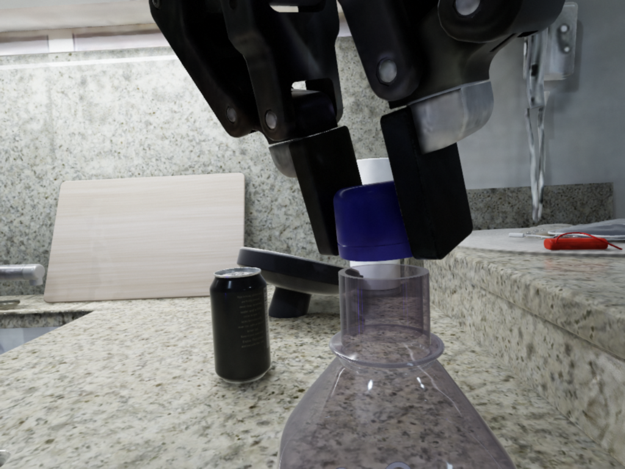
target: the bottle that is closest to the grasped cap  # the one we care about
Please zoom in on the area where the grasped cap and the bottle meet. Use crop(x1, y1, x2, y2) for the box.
crop(300, 140, 470, 310)
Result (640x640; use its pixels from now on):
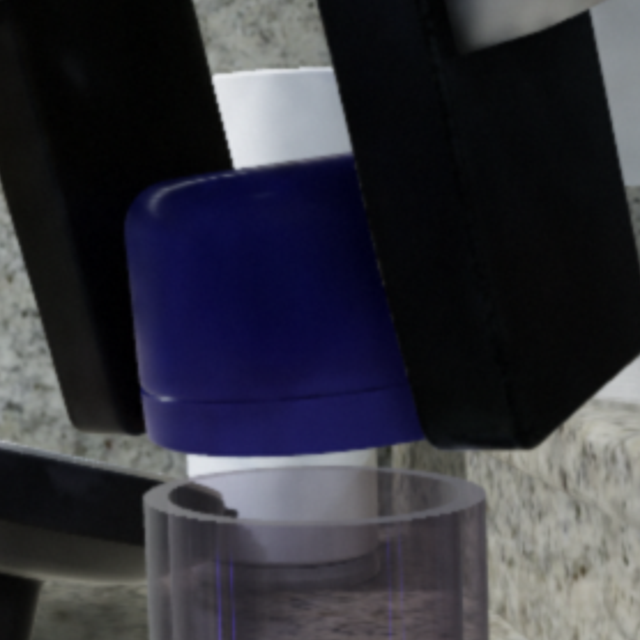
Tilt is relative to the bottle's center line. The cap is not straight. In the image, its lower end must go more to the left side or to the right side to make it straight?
left
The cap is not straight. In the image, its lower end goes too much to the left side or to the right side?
right
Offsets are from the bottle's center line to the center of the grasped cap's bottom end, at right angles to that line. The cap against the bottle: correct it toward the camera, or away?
toward the camera
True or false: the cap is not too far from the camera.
False
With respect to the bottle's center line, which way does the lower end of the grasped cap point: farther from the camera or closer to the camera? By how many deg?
farther, 4°
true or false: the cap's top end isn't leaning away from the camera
true
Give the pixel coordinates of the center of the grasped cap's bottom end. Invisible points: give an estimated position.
(336, 413)
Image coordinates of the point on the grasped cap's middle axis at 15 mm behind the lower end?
(312, 224)
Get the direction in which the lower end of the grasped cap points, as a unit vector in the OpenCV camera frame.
[0.15, 0.98, 0.12]
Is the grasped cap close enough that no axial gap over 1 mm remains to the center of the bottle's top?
no
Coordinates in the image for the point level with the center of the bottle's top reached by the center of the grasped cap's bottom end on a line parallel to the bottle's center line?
(338, 479)
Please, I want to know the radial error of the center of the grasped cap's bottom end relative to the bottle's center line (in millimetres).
5.8 mm
